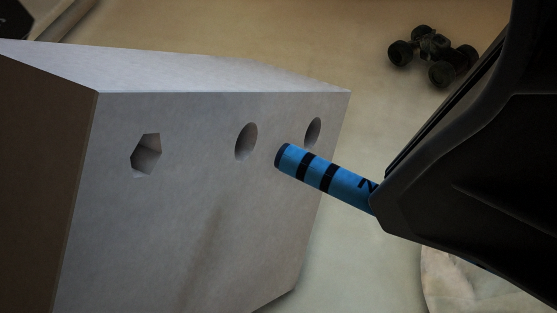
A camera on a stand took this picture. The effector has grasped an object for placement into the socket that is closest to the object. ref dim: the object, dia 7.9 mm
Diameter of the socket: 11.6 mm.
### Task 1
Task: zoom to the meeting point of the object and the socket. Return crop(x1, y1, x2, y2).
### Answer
crop(200, 0, 410, 210)
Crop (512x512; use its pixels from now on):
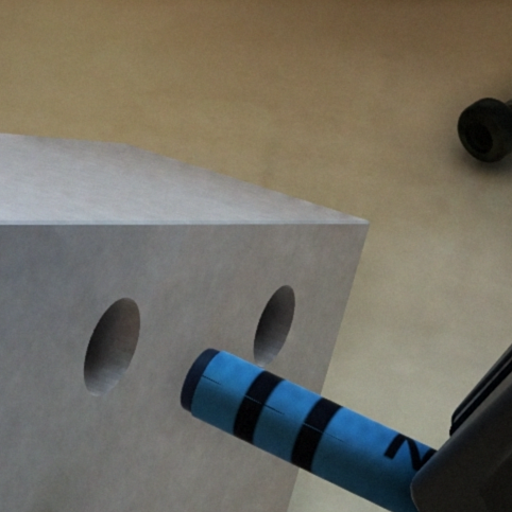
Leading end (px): (195, 377)
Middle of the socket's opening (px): (112, 347)
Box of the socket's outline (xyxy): [83, 297, 140, 396]
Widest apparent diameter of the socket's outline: 103 px
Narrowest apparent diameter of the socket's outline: 46 px
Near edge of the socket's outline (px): (90, 338)
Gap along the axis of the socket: 10.8 mm
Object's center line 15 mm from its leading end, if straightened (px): (317, 422)
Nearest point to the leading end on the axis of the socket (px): (195, 378)
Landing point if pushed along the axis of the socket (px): (111, 346)
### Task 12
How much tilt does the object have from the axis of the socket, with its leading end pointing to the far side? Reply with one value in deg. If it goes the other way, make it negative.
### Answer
-7
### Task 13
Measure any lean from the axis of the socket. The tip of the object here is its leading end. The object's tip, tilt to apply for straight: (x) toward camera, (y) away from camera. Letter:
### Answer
y
